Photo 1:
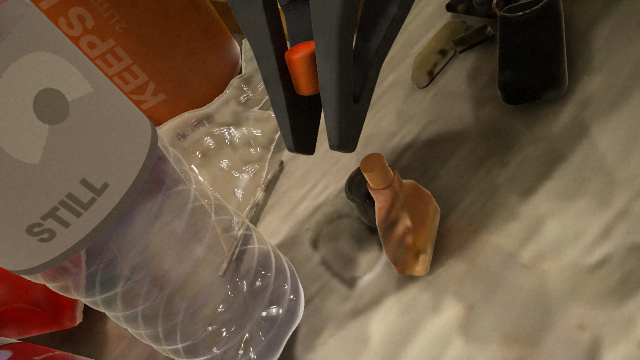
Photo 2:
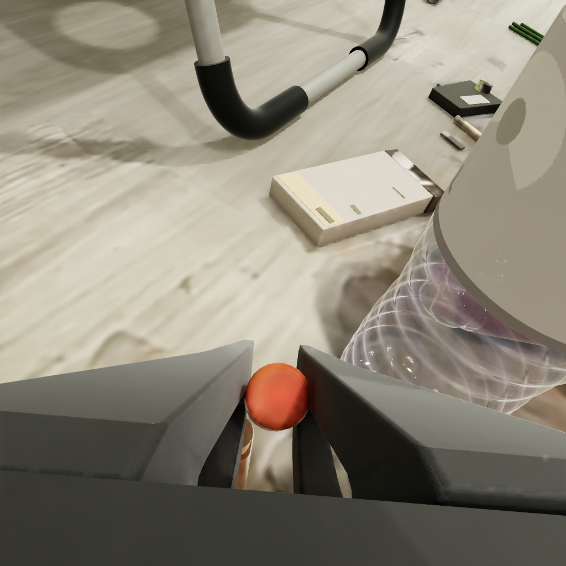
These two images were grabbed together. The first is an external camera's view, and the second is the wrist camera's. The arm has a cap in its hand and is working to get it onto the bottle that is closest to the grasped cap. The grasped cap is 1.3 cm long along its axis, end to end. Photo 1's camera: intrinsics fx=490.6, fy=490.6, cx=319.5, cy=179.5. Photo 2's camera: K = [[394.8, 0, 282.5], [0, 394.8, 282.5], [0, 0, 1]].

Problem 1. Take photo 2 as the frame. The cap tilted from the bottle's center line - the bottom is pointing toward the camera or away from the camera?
away
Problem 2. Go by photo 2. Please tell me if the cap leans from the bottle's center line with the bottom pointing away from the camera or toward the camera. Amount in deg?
away, 18°
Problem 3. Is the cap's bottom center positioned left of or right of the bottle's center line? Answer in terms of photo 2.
right
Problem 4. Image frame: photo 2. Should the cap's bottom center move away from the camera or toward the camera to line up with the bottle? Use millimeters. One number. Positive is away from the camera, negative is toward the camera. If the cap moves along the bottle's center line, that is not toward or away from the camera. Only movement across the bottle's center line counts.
1.6
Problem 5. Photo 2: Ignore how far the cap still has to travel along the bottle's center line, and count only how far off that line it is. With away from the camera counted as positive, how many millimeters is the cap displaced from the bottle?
-1.6 mm
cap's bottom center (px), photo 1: (315, 87)
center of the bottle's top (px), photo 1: (371, 162)
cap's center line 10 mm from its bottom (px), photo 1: (305, 57)
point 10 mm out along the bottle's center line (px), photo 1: (360, 144)
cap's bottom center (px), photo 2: (274, 399)
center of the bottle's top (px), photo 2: (236, 431)
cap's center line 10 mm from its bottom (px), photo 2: (277, 396)
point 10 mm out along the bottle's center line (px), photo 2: (239, 420)
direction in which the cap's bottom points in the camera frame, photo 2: [-0.08, 0.34, 0.94]
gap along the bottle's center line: 35.4 mm
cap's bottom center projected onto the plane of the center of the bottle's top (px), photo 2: (254, 444)
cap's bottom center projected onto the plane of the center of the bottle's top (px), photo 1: (359, 157)
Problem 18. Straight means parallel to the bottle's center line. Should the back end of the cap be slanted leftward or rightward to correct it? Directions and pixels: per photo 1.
It should be slanted leftward.
